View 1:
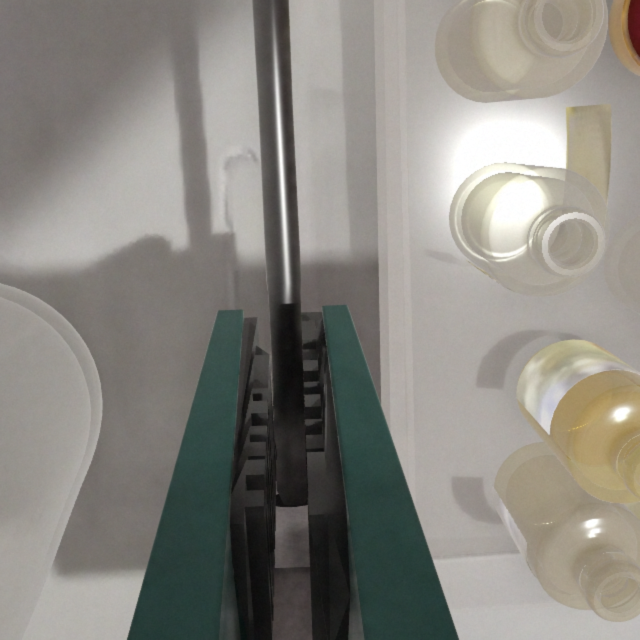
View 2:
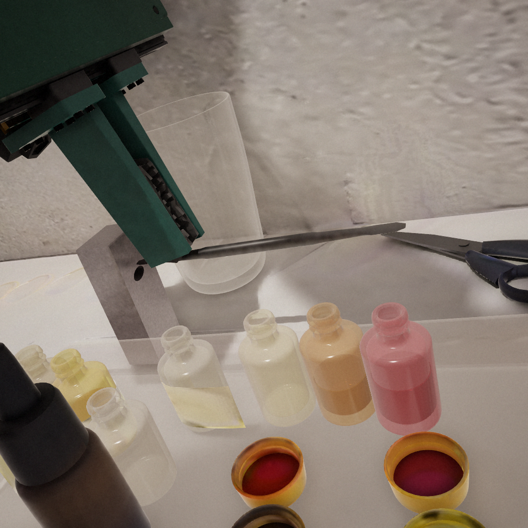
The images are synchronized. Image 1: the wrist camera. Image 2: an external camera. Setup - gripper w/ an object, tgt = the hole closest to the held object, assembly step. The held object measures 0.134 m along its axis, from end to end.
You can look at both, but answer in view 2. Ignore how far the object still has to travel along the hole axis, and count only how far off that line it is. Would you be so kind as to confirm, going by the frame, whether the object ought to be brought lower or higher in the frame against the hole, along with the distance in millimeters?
Lower, 5.6 mm

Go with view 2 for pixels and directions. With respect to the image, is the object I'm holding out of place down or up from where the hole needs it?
up

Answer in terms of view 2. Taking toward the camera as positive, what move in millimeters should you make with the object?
-2.9 mm
